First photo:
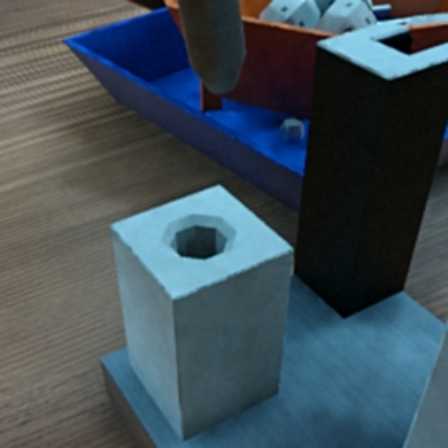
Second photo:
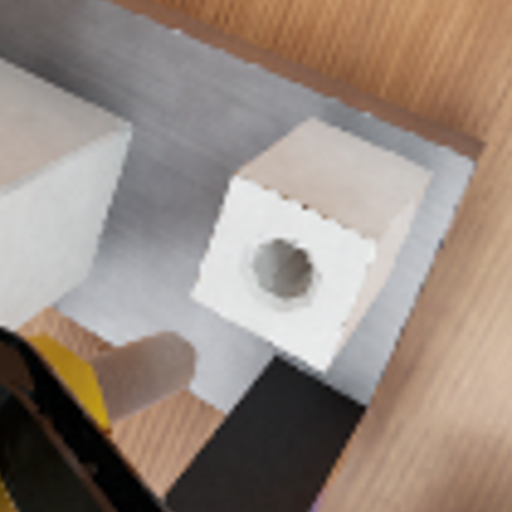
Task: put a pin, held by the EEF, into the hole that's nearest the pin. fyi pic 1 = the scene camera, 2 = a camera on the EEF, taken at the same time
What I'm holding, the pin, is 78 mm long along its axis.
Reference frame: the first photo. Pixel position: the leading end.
(222, 86)
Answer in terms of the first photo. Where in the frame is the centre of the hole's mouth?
(198, 235)
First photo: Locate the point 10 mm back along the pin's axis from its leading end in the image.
(212, 24)
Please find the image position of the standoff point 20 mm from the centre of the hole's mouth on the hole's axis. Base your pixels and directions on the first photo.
(196, 134)
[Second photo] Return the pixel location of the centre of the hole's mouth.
(278, 272)
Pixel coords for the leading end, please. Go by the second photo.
(184, 355)
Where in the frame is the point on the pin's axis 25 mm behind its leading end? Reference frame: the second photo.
(93, 393)
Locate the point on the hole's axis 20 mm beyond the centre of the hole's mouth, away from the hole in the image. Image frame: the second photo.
(231, 322)
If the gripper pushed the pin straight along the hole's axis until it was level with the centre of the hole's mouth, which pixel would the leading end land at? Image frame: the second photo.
(257, 280)
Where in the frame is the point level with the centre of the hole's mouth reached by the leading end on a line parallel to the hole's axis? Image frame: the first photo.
(221, 237)
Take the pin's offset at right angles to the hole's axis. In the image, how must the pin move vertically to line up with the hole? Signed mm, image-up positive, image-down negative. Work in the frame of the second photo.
+2.2 mm
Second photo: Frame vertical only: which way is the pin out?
Toward the bottom
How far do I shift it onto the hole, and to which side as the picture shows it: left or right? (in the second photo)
3.5 mm to the right
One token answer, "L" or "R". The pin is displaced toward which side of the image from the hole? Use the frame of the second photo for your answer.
L
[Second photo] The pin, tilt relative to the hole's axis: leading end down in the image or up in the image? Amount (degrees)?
Down, 14 degrees
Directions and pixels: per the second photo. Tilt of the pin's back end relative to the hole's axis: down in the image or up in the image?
Up
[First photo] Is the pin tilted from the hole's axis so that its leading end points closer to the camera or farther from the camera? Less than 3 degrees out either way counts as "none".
Farther
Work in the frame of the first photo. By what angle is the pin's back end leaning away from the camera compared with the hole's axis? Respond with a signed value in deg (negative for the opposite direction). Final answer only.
-12
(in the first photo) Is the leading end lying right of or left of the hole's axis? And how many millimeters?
Right, 4.1 mm
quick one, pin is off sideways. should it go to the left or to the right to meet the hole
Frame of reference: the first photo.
to the left
